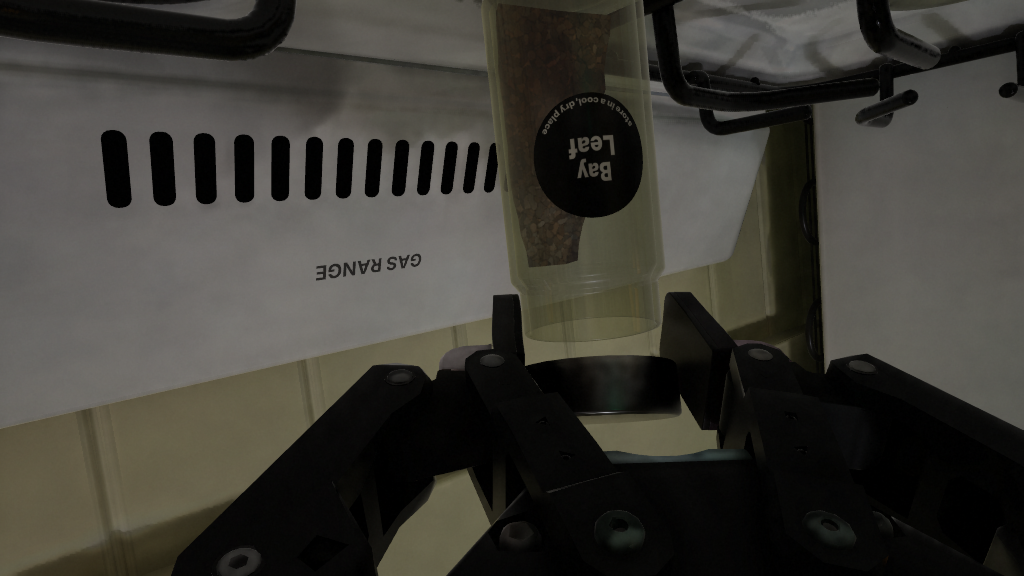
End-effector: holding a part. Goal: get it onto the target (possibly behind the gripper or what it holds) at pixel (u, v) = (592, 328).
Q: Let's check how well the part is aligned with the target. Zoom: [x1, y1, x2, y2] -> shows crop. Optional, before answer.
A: [500, 250, 750, 500]
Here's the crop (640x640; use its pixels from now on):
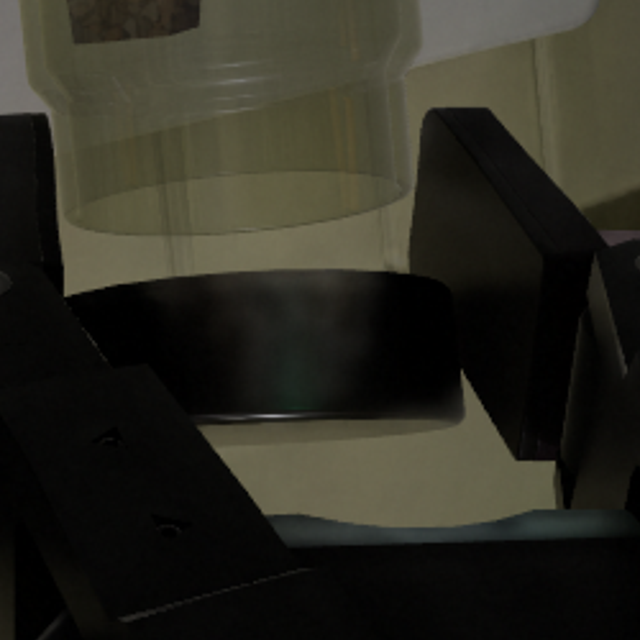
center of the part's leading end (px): (241, 301)
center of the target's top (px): (235, 201)
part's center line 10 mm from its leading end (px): (248, 396)
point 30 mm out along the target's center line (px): (260, 466)
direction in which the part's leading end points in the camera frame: [-0.04, -0.96, 0.27]
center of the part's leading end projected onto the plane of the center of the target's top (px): (232, 209)
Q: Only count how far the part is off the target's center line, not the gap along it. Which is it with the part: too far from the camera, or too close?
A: Too close to the camera, 4.4 mm.
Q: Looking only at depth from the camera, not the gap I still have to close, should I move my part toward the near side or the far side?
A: Toward the far side.
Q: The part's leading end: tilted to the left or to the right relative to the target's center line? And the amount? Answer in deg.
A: 1° right
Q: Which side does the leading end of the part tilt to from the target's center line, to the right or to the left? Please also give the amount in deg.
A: 1° right
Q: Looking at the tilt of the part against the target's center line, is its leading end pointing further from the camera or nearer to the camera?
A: further
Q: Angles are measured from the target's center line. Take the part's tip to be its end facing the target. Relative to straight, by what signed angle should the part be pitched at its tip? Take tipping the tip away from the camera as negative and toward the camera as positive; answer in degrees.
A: +22°
